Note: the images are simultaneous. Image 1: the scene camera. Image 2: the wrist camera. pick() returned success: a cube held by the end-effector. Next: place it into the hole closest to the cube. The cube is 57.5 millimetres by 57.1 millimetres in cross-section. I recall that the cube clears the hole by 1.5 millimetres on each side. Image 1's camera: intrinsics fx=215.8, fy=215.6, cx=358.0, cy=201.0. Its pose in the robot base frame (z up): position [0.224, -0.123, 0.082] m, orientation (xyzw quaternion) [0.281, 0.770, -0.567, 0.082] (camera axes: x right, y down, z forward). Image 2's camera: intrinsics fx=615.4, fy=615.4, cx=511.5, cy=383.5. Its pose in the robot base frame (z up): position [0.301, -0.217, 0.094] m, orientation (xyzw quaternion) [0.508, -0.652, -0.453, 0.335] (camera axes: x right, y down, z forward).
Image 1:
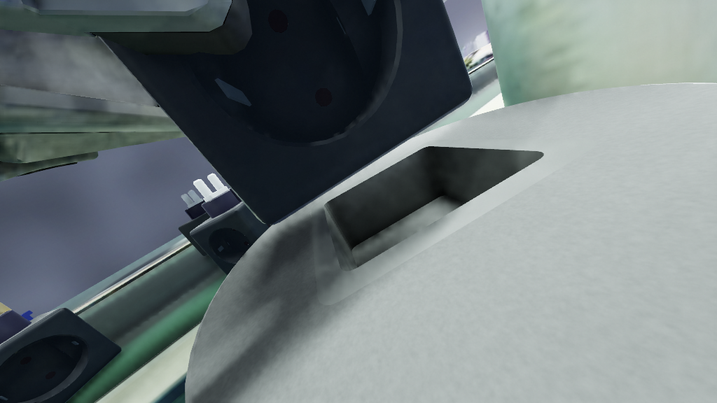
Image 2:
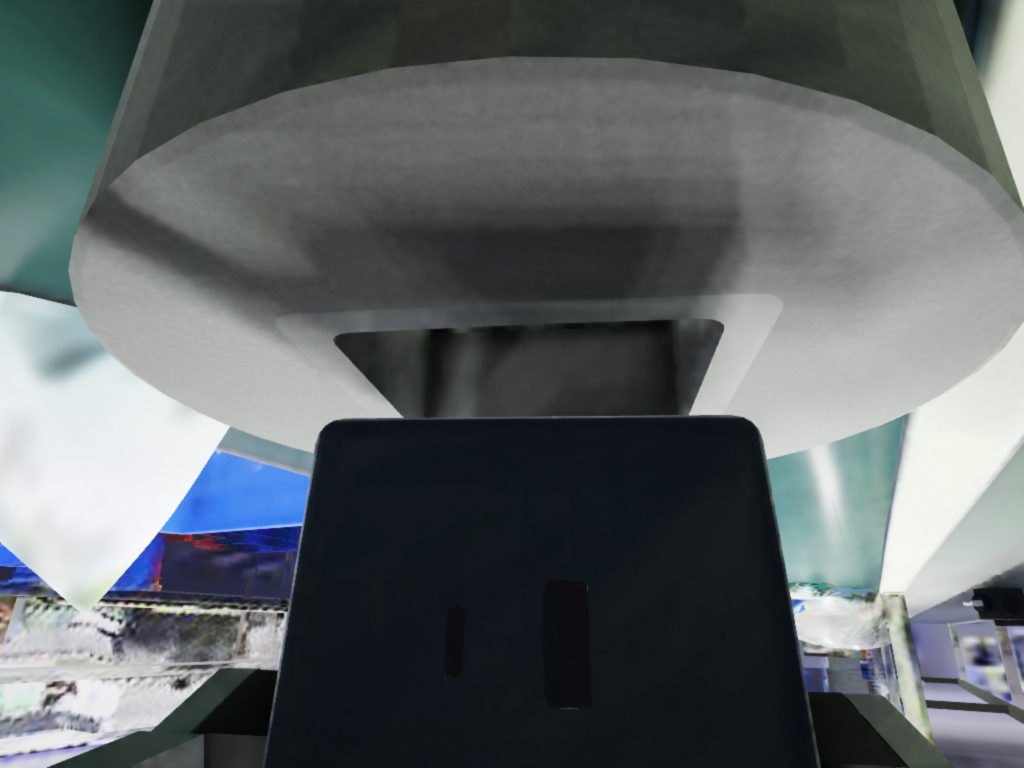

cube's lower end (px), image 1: (355, 156)
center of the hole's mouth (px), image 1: (399, 186)
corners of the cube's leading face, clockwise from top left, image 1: (298, 182), (397, 119), (476, 102), (272, 232)
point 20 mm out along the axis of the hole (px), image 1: (377, 136)
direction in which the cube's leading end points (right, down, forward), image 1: [0.51, 0.79, 0.33]
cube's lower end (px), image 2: (538, 473)
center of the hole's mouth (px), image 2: (537, 396)
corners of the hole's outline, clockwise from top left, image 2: (324, 332), (729, 316), (679, 438), (426, 442)
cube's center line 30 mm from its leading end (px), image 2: (539, 670)
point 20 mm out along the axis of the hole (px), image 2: (536, 499)
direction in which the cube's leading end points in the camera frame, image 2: [0.01, -0.90, 0.44]
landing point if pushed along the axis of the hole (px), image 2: (539, 377)
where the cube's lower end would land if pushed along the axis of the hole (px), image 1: (376, 198)
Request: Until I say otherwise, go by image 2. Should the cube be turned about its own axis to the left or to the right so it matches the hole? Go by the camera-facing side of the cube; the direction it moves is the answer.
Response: left
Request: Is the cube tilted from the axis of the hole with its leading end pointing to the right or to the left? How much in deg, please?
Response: left, 1°
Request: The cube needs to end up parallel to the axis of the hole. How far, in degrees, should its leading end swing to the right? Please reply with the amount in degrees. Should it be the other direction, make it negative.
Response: 1
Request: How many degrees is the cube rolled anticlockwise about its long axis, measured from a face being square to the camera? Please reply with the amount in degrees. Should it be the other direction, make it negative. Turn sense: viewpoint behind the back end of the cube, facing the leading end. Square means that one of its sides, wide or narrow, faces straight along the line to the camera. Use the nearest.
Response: 1
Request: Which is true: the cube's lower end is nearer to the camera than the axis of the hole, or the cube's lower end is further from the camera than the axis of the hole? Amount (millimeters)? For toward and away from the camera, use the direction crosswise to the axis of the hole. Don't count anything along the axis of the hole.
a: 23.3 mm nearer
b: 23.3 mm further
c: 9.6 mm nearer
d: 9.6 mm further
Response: c
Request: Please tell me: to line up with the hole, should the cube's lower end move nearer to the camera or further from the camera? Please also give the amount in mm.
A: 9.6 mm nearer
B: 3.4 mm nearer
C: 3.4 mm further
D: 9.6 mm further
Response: D
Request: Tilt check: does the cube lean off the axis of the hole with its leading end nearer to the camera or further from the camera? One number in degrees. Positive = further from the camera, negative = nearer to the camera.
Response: 5
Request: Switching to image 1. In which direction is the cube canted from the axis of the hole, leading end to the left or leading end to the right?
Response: right
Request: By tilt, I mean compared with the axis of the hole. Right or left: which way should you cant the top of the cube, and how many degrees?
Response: Right, 5 degrees
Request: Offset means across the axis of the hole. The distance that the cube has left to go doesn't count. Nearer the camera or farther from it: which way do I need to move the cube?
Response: Farther from it.
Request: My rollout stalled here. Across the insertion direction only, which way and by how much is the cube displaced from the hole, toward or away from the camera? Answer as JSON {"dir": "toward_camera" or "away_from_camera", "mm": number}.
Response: {"dir": "toward_camera", "mm": 1.0}
